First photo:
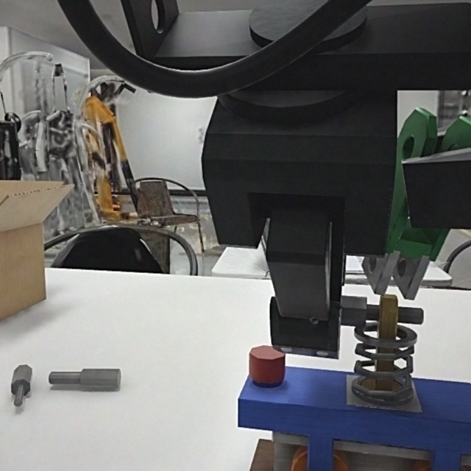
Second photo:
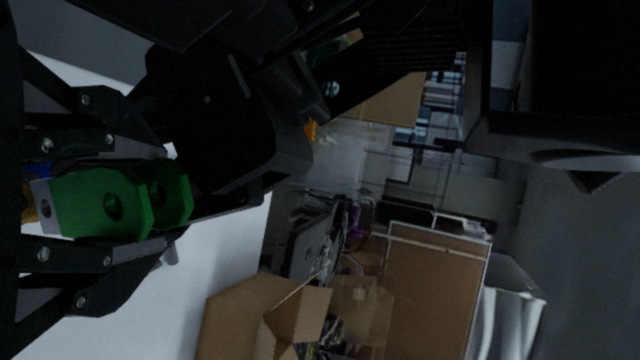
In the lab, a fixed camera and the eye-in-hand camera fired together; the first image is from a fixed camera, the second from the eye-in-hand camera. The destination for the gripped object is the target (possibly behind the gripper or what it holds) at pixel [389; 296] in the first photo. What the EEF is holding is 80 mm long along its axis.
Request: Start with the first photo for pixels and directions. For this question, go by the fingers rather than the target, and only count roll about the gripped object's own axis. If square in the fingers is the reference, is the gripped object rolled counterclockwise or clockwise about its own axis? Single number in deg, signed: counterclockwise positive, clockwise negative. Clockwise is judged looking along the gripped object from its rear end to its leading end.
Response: 14
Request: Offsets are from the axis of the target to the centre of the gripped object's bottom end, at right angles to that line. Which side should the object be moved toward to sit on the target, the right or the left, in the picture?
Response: right
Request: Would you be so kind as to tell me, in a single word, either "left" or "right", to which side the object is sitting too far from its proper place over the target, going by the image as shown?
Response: left
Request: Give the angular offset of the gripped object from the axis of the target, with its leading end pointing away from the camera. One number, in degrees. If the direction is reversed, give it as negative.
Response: 13
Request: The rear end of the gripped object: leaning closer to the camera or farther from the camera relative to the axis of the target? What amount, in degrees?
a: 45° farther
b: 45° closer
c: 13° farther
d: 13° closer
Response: d
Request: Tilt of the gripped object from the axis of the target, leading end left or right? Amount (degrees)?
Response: left, 15°
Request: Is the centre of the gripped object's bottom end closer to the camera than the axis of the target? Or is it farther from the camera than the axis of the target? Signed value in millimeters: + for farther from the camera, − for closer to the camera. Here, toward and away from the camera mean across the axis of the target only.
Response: -4
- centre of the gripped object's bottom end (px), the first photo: x=386, y=283
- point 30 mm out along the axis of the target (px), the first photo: x=392, y=234
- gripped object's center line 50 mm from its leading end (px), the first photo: x=423, y=184
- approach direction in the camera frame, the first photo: [-0.01, 0.99, 0.16]
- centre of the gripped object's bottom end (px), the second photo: x=58, y=203
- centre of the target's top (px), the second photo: x=42, y=206
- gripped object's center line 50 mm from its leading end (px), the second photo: x=120, y=200
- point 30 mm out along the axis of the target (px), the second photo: x=90, y=220
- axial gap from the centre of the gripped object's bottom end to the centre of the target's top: 7 mm
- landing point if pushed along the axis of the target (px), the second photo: x=47, y=199
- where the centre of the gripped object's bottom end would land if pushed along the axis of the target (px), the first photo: x=385, y=297
